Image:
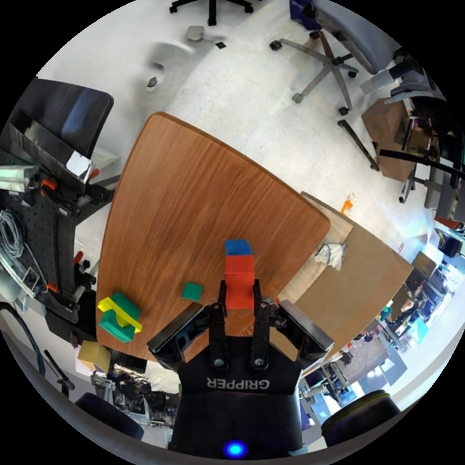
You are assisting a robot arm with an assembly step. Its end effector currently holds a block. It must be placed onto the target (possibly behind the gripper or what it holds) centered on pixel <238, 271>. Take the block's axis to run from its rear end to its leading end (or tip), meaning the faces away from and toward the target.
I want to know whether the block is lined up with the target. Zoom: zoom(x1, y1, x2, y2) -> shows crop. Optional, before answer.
zoom(200, 210, 300, 310)
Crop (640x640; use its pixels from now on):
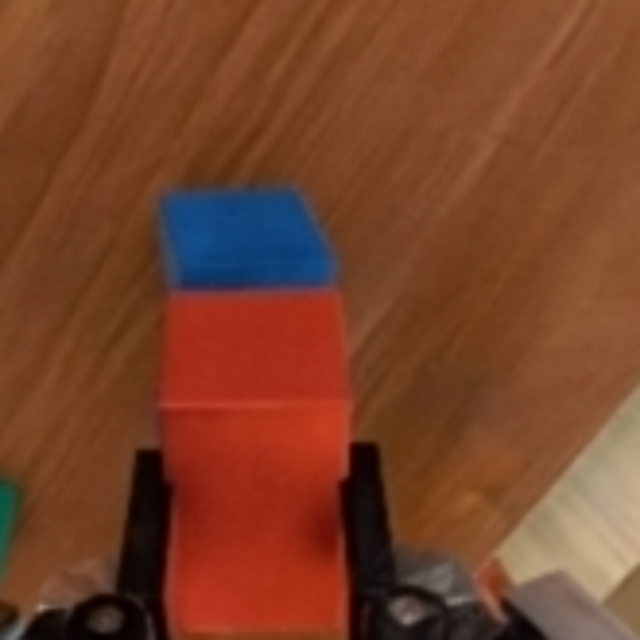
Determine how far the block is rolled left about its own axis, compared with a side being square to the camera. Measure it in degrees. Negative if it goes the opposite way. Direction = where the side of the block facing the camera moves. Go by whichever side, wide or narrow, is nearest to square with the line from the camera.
+1.3
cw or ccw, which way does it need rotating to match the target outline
cw
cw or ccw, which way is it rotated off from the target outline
ccw
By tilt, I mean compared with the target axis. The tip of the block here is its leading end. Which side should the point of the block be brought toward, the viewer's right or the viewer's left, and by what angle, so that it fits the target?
The viewer's left, 12.7°
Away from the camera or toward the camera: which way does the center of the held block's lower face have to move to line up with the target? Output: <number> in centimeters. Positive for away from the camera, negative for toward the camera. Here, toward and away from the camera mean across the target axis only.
+0.17
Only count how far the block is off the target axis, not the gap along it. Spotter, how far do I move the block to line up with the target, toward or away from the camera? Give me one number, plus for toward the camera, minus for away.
-1.7 mm
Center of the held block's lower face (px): [257, 413]
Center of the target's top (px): [250, 396]
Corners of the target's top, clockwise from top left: [181, 268], [338, 259], [308, 501], [172, 514]
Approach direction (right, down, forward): [-0.18, -0.43, 0.89]
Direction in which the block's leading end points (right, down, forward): [0.03, -0.50, 0.86]
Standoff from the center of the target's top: 0.74 cm
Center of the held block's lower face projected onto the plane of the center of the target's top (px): [249, 389]
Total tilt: 12.8°
